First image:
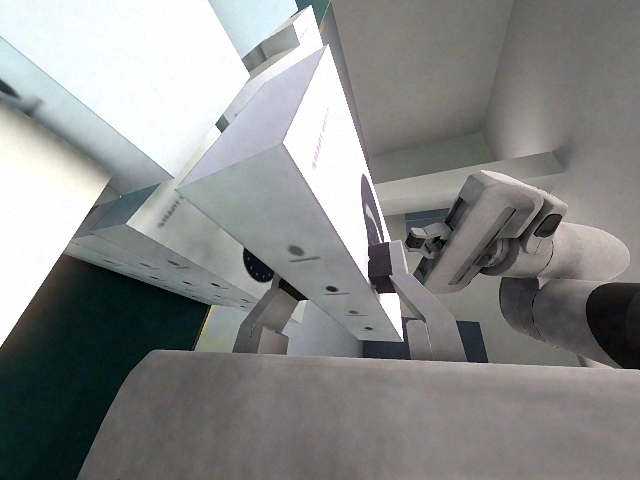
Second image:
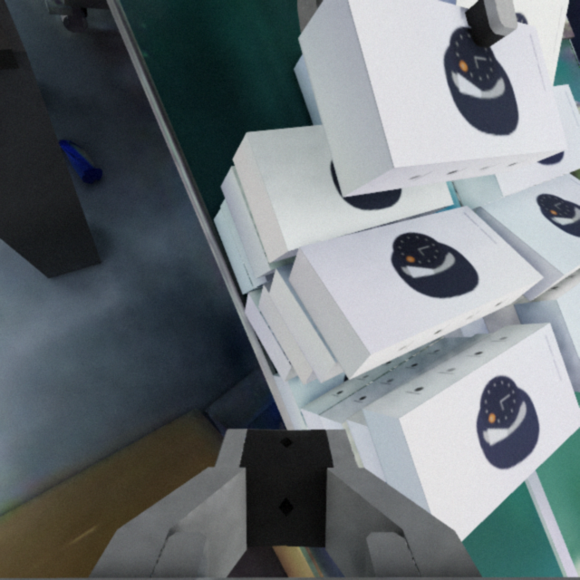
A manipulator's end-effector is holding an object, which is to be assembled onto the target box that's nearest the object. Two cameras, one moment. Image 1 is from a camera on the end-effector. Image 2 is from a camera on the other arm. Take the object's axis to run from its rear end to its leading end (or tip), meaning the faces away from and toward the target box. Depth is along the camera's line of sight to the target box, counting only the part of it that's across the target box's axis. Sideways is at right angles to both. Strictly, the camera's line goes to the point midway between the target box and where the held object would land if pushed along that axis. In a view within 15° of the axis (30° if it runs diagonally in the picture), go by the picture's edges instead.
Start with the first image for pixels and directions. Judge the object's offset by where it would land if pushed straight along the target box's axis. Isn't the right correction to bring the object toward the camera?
No
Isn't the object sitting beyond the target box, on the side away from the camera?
No
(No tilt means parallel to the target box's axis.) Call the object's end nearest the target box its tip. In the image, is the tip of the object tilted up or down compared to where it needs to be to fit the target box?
down
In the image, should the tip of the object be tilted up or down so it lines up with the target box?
up
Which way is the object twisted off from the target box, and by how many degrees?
Clockwise, 2°
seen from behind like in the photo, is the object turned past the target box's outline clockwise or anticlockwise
clockwise
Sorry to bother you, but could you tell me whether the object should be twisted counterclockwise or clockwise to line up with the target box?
Counterclockwise
